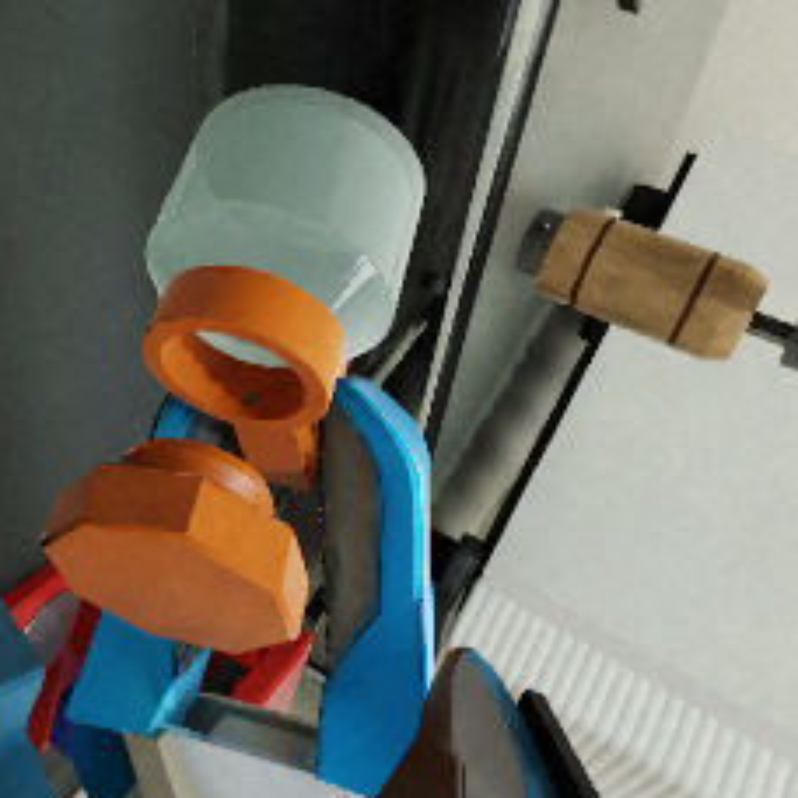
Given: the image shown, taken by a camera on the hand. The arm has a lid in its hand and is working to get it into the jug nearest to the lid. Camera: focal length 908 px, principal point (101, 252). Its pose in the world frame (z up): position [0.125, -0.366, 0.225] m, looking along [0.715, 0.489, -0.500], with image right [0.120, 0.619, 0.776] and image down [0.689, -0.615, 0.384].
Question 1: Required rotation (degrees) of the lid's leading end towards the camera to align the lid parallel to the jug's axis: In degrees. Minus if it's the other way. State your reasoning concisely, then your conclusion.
If it were straight, the lid would be seen about 67° from end-on
It's seen about 62° from end-on
Its tail end leans 67 - 62 = 5° nearer to the camera, so its leading end points further from the camera
Final answer: 5
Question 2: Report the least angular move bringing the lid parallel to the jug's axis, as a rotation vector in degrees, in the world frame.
[4, 1, 4]
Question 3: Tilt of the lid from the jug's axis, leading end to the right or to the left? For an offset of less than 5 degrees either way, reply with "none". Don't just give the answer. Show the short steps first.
Leading end at (198, 479)
20 mm back along its center line: (169, 577)
If it were straight, that would be at (162, 578)
The difference has a component of 5.8 px to the right
At about 5.74 px/mm, that's 5.8 / 5.74 = 1.0 mm
Its tail end leans asin(1.0 / 20) = 3° that way, so its leading end points to the left
Final answer: none
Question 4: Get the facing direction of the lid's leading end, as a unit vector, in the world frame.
[-0.01, 0.94, -0.34]
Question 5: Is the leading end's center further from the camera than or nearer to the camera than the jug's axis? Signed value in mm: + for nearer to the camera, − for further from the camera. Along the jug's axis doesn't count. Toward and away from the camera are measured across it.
2.0
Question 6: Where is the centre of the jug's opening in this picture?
(231, 377)
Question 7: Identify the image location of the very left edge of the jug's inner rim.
(160, 350)
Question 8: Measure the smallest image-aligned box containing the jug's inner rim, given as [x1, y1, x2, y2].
[160, 331, 307, 419]
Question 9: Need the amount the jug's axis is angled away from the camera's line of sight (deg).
61
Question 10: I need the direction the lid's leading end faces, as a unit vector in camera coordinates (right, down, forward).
[0.32, -0.71, 0.62]
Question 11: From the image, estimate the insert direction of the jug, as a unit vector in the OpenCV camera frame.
[0.38, -0.75, 0.55]
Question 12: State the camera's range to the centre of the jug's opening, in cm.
19.2 cm
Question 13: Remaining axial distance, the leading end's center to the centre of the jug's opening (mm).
24.3 mm
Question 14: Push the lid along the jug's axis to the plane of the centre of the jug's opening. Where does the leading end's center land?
(235, 374)
